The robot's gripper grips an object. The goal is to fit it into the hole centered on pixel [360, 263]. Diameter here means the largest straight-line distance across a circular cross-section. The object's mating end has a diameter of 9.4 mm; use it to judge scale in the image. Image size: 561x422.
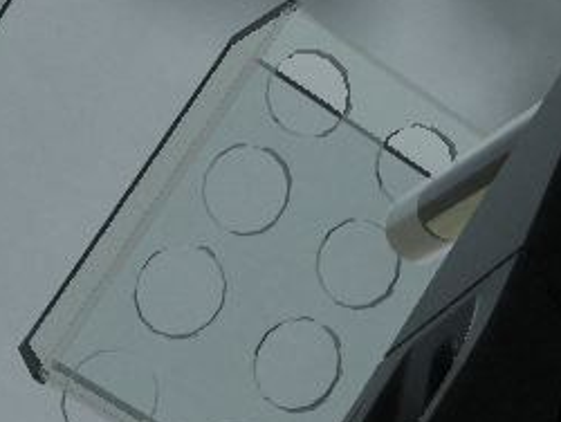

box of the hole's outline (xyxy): [318, 220, 401, 306]

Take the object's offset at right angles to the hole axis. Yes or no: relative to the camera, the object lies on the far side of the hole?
Yes

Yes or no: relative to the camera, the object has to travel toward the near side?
Yes

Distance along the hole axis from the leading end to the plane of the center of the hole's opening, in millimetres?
Can't tell exactly when looking along the axis: probably 0 to 10 mm. A look from the side would settle it.
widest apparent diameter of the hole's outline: 87 px
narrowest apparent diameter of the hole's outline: 81 px
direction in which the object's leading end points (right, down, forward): [-0.42, 0.41, 0.81]
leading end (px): [413, 230]
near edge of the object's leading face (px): [380, 228]
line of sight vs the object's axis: 25 degrees
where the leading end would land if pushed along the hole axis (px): [402, 230]

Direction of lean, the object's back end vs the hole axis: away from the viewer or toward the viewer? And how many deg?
away, 5 degrees
